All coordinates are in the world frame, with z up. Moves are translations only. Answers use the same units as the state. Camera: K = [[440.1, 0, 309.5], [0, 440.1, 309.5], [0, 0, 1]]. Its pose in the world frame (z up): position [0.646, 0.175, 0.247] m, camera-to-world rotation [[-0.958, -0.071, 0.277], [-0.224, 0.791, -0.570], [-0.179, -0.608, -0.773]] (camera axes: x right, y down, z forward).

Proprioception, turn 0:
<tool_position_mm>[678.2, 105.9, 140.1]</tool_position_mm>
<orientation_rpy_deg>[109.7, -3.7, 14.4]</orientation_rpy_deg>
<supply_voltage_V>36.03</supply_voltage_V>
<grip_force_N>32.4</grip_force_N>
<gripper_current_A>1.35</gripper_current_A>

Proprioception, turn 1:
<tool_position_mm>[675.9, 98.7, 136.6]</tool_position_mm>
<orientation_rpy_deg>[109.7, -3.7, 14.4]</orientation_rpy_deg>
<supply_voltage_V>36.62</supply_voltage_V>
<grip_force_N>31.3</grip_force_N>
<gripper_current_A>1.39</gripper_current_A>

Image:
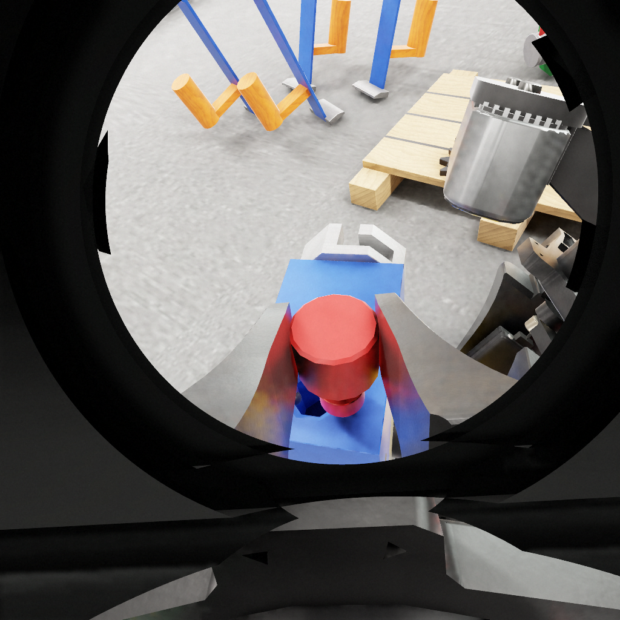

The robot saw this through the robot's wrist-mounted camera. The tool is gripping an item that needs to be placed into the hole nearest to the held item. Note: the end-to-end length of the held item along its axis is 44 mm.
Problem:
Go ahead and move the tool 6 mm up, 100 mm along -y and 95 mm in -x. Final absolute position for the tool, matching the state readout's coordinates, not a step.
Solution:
[580.9, -1.3, 142.6]
